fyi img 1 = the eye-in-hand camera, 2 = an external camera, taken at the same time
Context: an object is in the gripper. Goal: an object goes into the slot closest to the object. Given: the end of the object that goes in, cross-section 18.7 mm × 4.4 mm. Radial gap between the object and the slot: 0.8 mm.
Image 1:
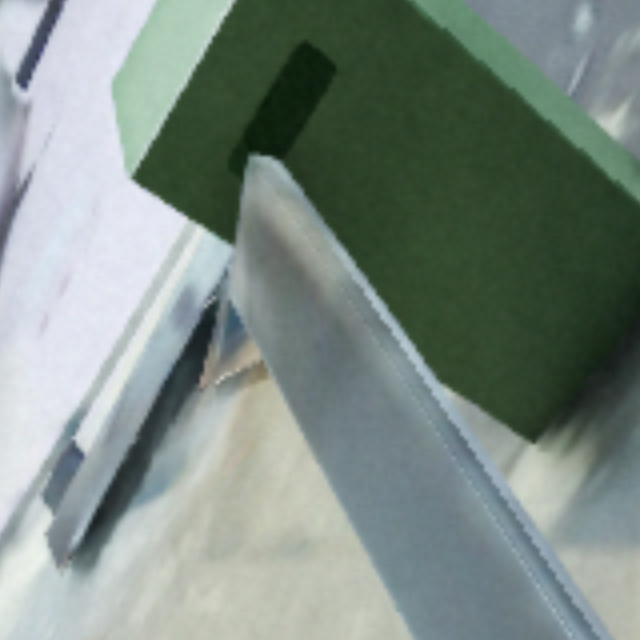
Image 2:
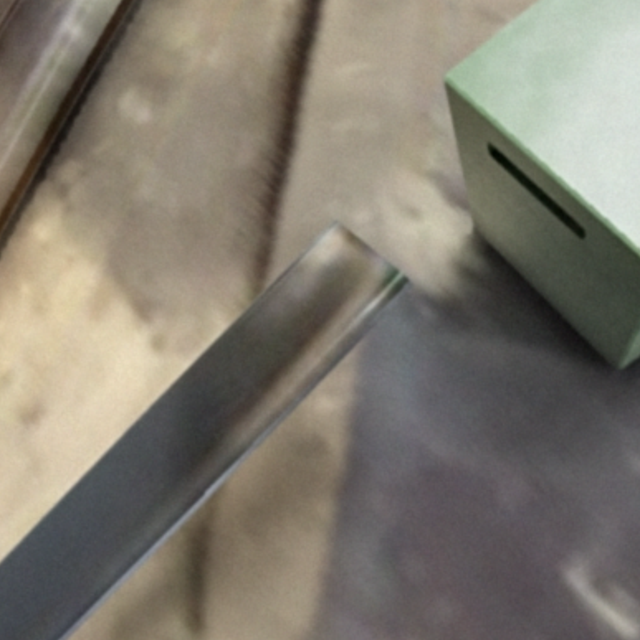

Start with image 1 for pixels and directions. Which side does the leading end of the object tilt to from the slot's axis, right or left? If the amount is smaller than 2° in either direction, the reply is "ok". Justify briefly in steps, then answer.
Leading end at [254, 231]
50 mm back along its center line: [372, 426]
If it were straight, that would be at [318, 461]
The difference has a component of 62.4 px right
At about 9.44 px/mm, that's 62.4 / 9.44 = 6.6 mm
Its back end leans asin(6.6 / 50) = 8° that way, so its leading end points left
Answer: Left
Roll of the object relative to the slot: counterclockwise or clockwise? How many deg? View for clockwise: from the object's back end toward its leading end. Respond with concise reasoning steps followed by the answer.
Across its leading end, its midline runs from [237, 227] to [272, 235]
Matched to the slot, that would run from [239, 221] to [270, 241]
So it's rolled about 20° counterclockwise
Answer: Counterclockwise, 20°
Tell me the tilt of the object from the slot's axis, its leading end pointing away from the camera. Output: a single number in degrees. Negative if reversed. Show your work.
Leading end at [254, 231]
50 mm back along its center line: [372, 426]
If it were straight, that would be at [318, 461]
The difference has a component of 19.2 px towards the camera
At about 8.54 px/mm, that's 19.2 / 8.54 = 2.2 mm
Its back end leans asin(2.2 / 50) = 3° that way, so its leading end points away from the camera
Answer: 3
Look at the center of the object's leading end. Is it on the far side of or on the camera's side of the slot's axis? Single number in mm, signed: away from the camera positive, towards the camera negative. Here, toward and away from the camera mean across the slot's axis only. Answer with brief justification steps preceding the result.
Image 1: leading end at [254, 231], slot at [281, 117]
Image 2: leading end at [372, 250], slot at [534, 189]
Let g be the gap along the axis, d the offset away from image 1's camera, and s the offset to the right in image 1
s ≈ -7.5 mm
In image 1 it looks 10.9 mm out along the axis: 0.39 g + 0.92 d + 0.04 s = 10.9
In image 2 it looks 23.5 mm out along the axis: 0.97 g + 0.21 d + 0.1 s = 23.5
Solving: g = 24.6 mm, d = 1.7 mm
Answer: 1.7
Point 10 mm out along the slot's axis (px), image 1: [292, 152]
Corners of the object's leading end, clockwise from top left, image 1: [248, 151], [284, 161], [260, 306], [226, 298]
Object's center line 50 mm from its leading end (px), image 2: [161, 466]
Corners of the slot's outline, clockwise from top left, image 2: [486, 139], [586, 230], [584, 242], [488, 153]
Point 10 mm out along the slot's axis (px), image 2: [480, 230]
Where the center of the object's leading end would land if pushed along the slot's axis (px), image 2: [501, 151]
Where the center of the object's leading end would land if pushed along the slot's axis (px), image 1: [230, 142]
